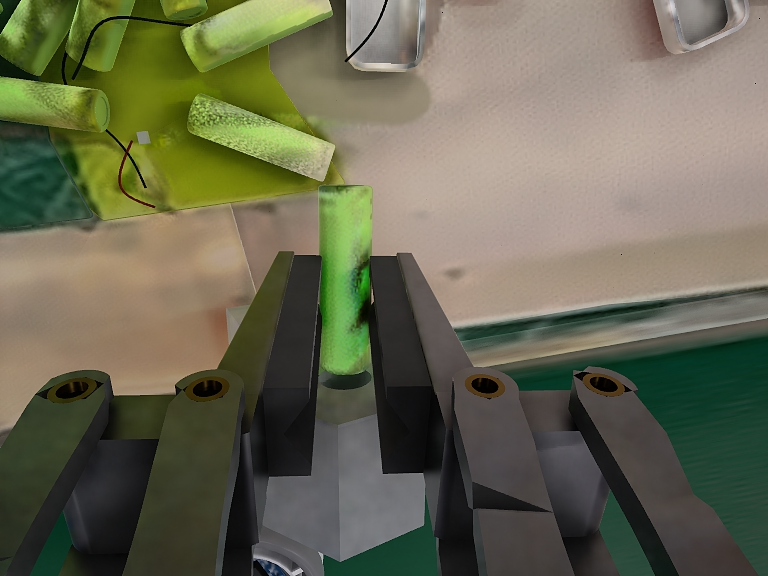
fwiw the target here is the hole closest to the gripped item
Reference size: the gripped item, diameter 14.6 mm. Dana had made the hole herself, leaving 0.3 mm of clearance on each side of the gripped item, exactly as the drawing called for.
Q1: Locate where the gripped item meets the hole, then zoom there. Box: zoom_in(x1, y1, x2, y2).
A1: zoom_in(170, 160, 470, 460)
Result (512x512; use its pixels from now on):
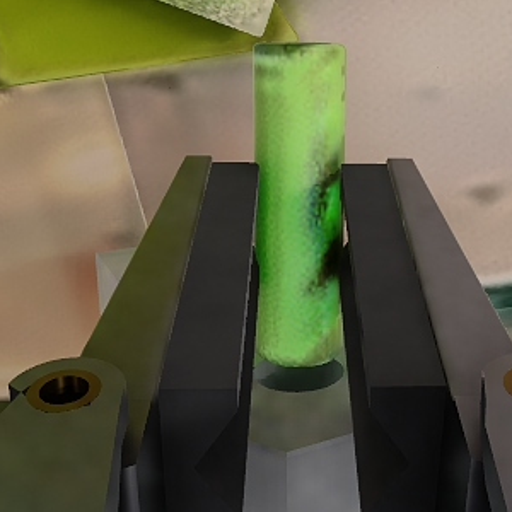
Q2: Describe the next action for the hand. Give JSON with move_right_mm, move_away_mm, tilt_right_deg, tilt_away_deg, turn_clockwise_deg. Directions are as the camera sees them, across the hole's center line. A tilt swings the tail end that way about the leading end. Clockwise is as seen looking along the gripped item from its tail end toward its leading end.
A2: {"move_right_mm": -0.2, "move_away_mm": -4.1, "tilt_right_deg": -1, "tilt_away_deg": -3, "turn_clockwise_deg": 0}
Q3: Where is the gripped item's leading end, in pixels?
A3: [299, 352]
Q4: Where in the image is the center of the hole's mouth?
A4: [298, 371]
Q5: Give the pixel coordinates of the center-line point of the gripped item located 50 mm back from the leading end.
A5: [299, 55]
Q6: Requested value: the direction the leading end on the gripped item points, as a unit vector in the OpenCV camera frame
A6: [-0.02, 0.98, 0.22]
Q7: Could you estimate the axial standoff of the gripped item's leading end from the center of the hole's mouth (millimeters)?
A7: 1.6 mm
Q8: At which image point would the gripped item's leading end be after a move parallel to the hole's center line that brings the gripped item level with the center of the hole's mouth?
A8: [299, 360]
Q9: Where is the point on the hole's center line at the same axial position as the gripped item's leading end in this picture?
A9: [298, 362]
